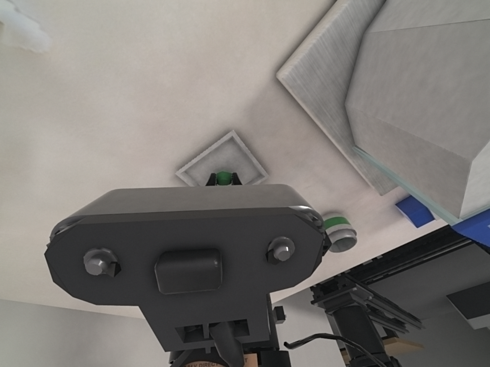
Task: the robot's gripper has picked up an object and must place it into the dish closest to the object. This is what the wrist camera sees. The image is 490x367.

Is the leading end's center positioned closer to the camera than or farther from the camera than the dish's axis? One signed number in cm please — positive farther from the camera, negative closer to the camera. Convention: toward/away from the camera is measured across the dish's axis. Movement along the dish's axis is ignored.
-0.31
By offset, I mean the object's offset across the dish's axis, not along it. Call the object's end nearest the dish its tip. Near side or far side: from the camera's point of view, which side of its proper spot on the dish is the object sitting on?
Near side
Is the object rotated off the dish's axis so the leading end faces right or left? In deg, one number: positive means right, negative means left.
0
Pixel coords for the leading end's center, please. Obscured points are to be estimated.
[223, 175]
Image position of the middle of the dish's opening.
[223, 175]
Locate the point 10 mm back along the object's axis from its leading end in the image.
[223, 181]
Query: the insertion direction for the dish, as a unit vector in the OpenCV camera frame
[-0.09, -0.60, 0.79]
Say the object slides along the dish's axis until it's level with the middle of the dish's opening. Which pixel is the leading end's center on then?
[223, 173]
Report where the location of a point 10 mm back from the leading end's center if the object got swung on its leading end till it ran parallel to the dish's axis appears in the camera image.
[223, 180]
